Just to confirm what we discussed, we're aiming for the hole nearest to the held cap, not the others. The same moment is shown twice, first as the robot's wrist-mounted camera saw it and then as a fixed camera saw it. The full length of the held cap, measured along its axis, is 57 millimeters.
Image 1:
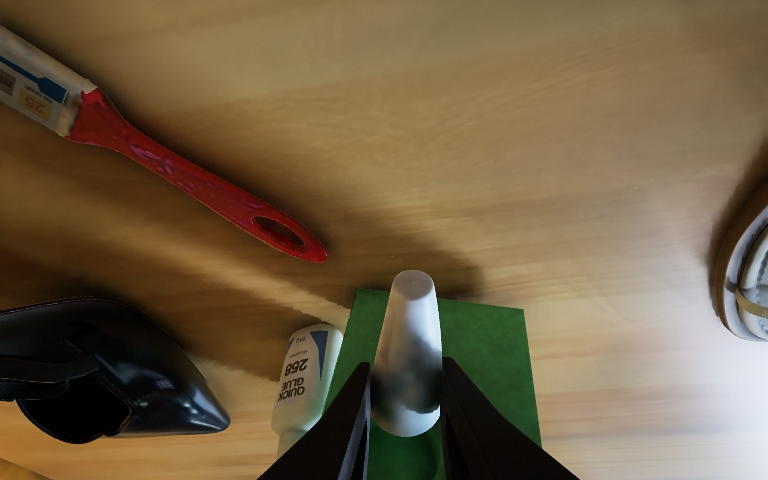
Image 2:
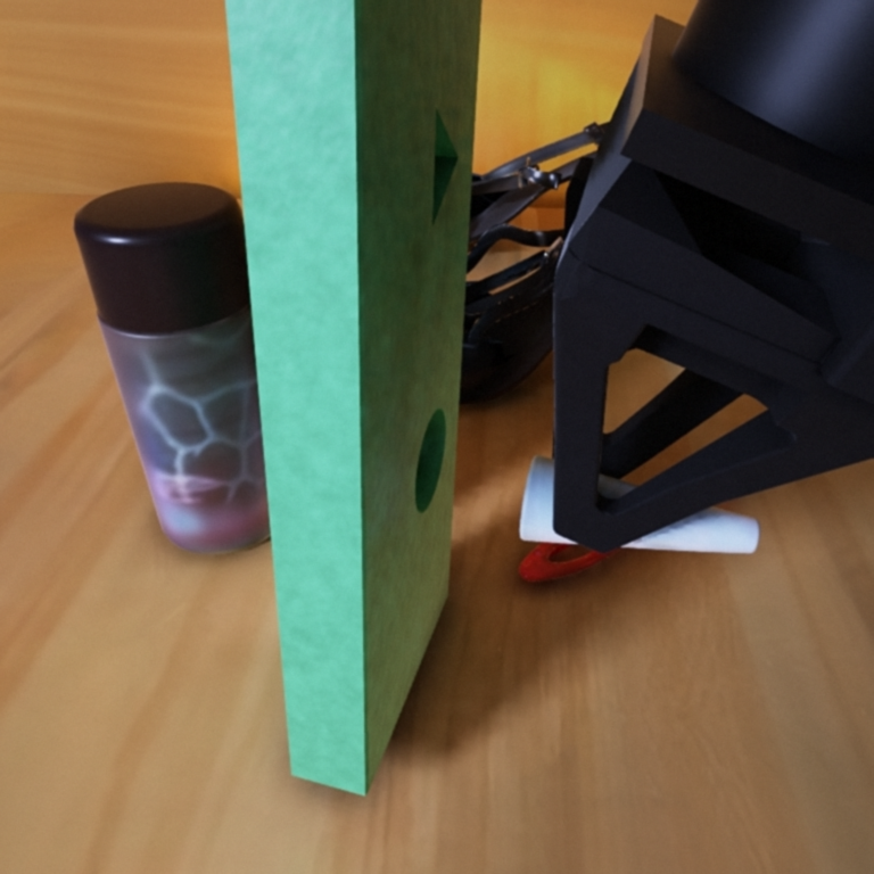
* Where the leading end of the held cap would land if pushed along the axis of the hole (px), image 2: (430, 479)
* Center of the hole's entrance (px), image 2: (431, 460)
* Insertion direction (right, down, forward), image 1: [-0.01, 0.74, 0.68]
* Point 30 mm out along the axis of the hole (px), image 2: (543, 480)
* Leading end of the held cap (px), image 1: (403, 401)
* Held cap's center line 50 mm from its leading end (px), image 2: (728, 531)
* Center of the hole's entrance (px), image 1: (398, 450)
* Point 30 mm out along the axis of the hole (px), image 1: (401, 414)
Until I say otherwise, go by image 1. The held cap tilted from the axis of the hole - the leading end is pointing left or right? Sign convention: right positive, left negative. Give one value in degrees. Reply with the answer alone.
0
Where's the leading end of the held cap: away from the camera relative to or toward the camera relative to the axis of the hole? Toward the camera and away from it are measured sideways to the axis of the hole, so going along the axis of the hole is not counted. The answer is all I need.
Away
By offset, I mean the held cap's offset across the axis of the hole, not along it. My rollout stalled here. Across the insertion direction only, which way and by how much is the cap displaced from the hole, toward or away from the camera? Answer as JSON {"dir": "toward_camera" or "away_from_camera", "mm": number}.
{"dir": "away_from_camera", "mm": 6}
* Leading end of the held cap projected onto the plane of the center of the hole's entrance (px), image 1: (400, 434)
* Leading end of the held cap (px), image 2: (527, 496)
